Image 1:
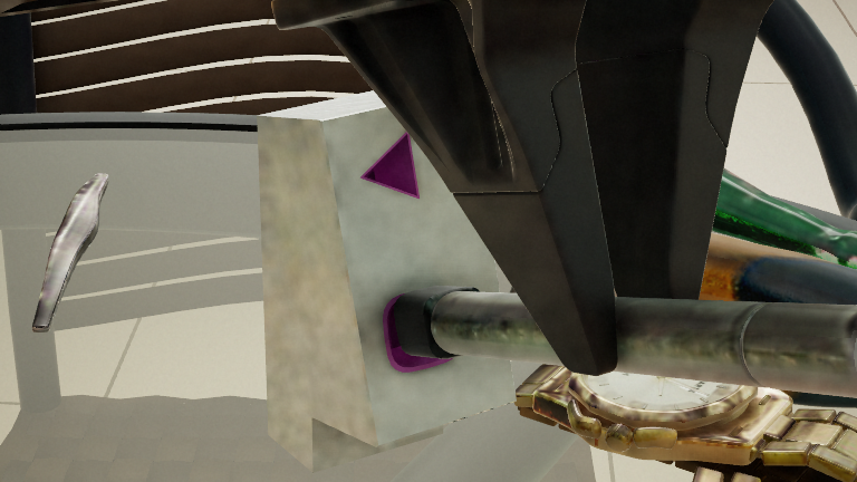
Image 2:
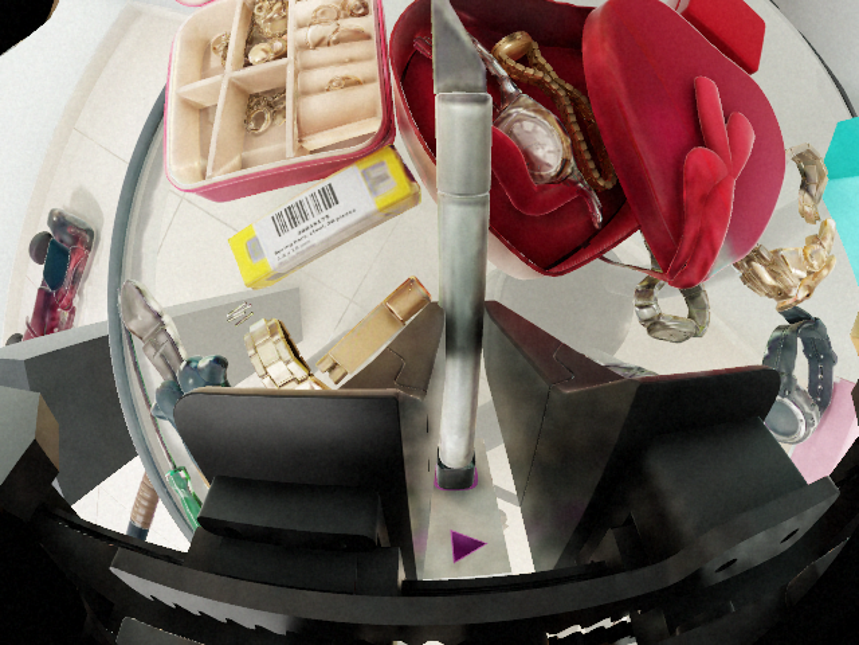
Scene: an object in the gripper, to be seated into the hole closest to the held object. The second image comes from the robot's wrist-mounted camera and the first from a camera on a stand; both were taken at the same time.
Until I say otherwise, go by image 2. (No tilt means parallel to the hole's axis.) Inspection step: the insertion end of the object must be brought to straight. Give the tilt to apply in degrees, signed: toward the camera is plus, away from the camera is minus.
6.2°
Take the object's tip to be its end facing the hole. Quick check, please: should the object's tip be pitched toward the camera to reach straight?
Yes
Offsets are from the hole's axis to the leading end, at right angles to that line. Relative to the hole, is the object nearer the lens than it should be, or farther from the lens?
Nearer
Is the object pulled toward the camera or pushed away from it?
pulled
